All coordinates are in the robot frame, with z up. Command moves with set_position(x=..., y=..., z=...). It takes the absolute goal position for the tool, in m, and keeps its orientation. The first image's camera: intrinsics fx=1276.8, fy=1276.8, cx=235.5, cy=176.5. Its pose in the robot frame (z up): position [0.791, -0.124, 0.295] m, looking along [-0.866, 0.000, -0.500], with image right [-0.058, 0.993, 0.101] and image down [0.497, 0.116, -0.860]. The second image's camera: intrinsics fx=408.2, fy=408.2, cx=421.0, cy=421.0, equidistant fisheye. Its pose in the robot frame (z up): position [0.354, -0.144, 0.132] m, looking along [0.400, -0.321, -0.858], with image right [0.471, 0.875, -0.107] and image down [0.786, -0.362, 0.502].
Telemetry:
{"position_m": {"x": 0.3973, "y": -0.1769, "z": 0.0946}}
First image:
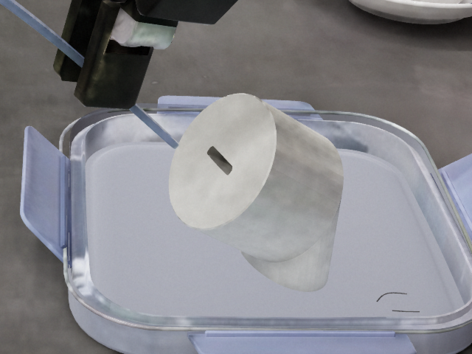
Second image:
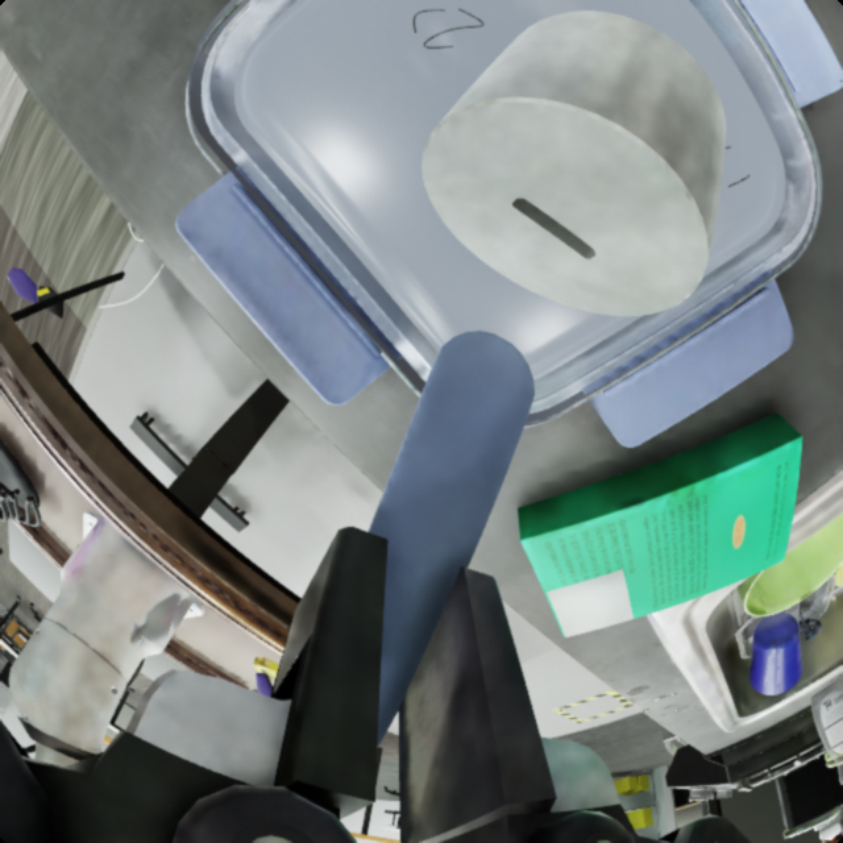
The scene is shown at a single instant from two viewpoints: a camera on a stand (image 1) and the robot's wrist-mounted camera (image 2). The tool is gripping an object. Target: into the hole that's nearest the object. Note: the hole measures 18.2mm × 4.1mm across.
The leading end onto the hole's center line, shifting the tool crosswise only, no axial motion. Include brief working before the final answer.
Now at {"x": 0.3973, "y": -0.1769, "z": 0.0946}
Move by {"x": -0.0011, "y": 0.0007, "z": 0.0017}
x: 0.3973 - 0.0011 = 0.3962
y: -0.1769 + 0.0007 = -0.1762
z: 0.0946 + 0.0017 = 0.0963
Answer: set_position(x=0.3962, y=-0.1762, z=0.0963)
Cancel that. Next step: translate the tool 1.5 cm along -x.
set_position(x=0.3823, y=-0.1769, z=0.0946)
